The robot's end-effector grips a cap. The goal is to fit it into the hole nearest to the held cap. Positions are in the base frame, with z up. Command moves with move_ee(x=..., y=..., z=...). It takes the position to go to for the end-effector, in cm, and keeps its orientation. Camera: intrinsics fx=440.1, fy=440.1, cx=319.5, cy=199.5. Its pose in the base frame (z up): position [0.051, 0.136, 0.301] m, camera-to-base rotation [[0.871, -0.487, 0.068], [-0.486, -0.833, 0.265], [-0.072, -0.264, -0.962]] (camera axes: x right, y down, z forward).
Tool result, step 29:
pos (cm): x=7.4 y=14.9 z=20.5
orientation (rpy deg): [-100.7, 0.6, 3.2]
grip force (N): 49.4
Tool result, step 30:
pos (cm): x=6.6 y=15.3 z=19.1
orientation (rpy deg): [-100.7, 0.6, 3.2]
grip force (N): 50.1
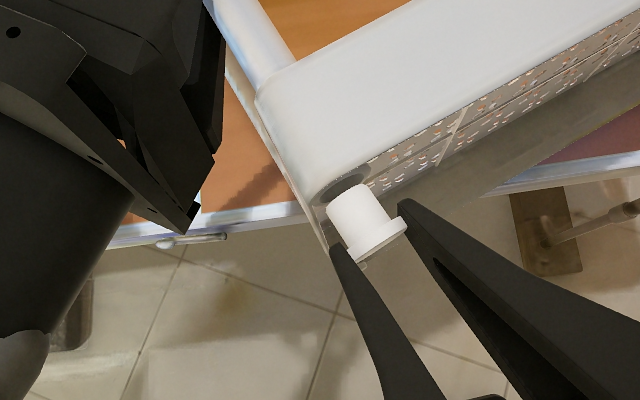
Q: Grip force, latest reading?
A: 50.1 N

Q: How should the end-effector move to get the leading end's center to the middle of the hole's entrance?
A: move_ee(x=6.7, y=15.6, z=19.1)

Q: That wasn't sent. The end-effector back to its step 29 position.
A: move_ee(x=7.4, y=14.9, z=20.5)
